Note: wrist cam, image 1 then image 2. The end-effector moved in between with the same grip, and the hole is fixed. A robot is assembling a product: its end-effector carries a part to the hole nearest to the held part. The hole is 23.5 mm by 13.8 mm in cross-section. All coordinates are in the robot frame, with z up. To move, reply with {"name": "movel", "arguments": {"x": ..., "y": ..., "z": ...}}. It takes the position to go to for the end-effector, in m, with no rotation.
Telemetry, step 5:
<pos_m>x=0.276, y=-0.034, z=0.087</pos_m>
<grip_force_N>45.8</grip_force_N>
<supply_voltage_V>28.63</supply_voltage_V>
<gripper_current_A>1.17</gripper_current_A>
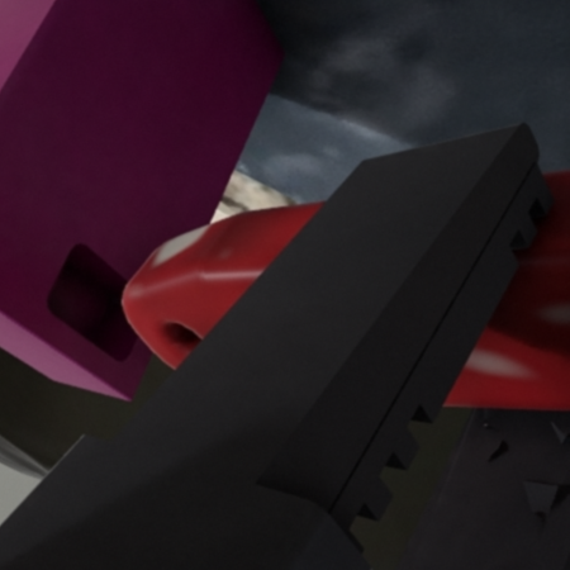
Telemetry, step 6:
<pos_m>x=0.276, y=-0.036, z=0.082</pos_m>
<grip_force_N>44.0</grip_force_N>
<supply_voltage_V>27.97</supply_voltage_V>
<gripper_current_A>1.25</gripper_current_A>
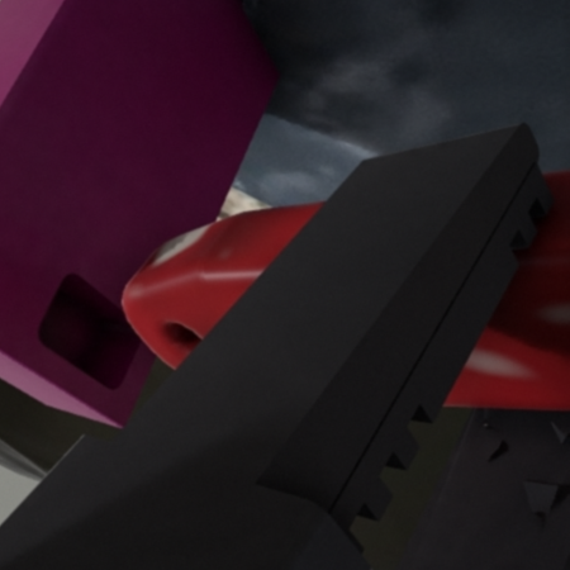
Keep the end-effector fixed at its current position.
{"name": "movel", "arguments": {"x": 0.276, "y": -0.036, "z": 0.082}}
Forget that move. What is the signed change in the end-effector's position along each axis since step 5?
x=0.000, y=-0.002, z=-0.005
